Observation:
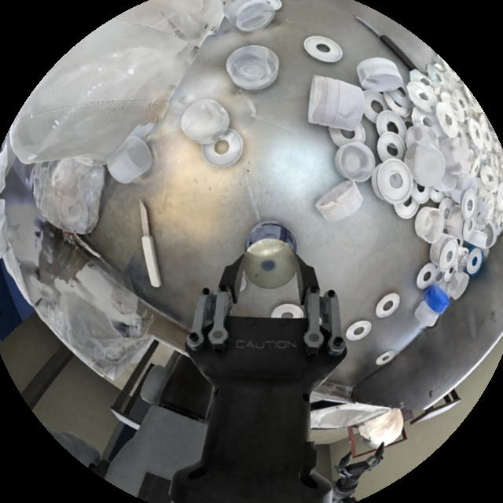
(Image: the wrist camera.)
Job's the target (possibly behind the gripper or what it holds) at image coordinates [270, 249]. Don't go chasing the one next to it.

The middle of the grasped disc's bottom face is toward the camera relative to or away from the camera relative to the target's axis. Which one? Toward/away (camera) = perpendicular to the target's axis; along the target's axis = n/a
away
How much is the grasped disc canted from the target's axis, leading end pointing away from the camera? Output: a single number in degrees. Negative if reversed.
+4
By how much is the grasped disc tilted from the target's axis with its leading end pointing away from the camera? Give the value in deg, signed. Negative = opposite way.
+4
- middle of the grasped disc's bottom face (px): (270, 264)
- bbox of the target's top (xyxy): [244, 224, 296, 272]
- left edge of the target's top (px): (244, 249)
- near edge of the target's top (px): (270, 223)
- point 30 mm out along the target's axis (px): (270, 259)
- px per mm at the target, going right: 0.8
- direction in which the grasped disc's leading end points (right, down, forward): [0.11, -0.31, 0.95]
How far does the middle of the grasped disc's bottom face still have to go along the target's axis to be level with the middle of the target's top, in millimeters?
Can't tell exactly at this size: probably 17 to 41 mm. A closer look would help.
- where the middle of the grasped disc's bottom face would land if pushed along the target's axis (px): (270, 254)
